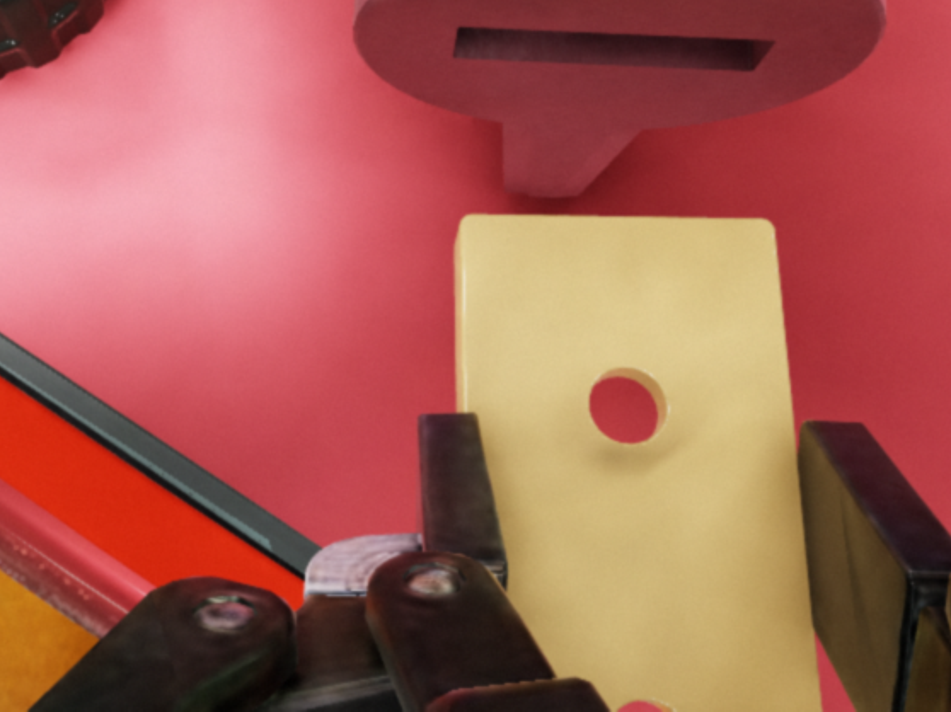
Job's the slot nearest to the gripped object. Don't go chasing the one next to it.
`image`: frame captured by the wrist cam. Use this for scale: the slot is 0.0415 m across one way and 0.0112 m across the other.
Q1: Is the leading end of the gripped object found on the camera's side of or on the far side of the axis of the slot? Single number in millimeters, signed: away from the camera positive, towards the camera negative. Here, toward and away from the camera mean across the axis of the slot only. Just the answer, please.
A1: 0

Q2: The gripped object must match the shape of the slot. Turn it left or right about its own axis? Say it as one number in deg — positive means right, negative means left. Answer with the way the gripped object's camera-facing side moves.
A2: -0.9

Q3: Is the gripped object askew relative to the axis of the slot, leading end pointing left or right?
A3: left

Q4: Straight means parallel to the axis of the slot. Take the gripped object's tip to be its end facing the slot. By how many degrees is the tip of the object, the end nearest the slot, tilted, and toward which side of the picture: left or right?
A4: 3.2° to the left

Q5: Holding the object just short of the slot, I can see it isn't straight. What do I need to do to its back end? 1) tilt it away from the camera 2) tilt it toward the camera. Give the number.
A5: 1

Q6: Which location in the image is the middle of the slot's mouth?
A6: x=609, y=49

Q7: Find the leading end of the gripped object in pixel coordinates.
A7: x=610, y=227

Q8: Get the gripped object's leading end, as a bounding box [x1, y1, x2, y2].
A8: [453, 212, 774, 242]

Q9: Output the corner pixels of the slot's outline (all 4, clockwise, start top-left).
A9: x=457, y=26, x=776, y=40, x=753, y=71, x=452, y=58

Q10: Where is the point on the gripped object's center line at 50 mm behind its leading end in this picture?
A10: x=632, y=628

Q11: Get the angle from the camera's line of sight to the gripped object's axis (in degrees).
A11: 70.5 degrees

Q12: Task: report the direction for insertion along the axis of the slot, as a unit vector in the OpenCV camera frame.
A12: [0.06, -0.97, 0.25]

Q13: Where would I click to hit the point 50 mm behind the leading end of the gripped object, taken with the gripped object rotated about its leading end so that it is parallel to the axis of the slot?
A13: x=608, y=627

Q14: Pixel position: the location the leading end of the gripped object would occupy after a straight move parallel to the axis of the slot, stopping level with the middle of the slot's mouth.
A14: x=610, y=49
